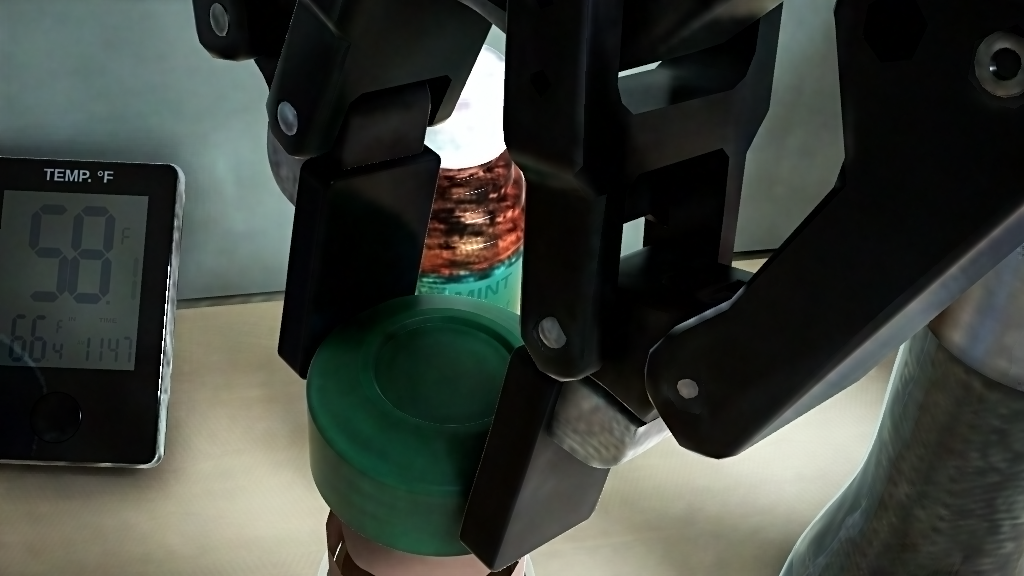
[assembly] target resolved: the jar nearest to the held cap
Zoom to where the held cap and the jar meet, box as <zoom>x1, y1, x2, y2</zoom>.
<zoom>200, 176, 600, 576</zoom>
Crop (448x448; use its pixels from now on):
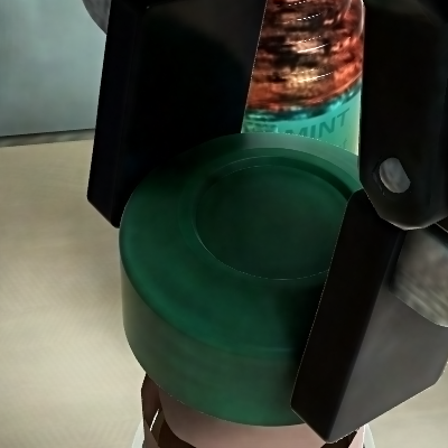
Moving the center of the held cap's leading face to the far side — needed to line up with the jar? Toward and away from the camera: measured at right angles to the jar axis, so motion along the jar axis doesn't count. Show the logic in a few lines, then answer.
Leading end at (265, 310), jar at (255, 387)
Gap along the axis ≈ 24.0 mm
Pushed straight on, it lands at (263, 412)
Its miss has a component of 25.2 px to the near side
Scale that way ≈ 5.27 px/mm
Offset = 25.2 / 5.27 = 4.8 mm
Final answer: Yes
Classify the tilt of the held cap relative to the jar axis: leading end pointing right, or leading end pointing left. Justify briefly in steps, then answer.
Leading end at (265, 310)
10 mm back along its center line: (271, 262)
If it were straight, that would be at (266, 262)
The difference has a component of 4.6 px right
At about 7.3 px/mm, that's 4.6 / 7.3 = 0.6 mm
Its back end leans asin(0.6 / 10) = 3° that way, so its leading end points left
Final answer: Left
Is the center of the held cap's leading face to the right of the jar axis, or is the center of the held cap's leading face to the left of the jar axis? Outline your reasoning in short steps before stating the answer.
Leading end at (265, 310), jar at (255, 387)
Gap along the axis ≈ 24.0 mm
Pushed straight on, it lands at (263, 412)
Its miss has a component of 8.8 px right
Scale that way ≈ 6.45 px/mm
Offset = 8.8 / 6.45 = 1.4 mm
Final answer: Right
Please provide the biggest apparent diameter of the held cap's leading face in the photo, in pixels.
284
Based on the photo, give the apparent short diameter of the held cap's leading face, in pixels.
216
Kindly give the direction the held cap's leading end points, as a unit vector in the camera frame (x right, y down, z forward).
[-0.12, 0.75, 0.65]
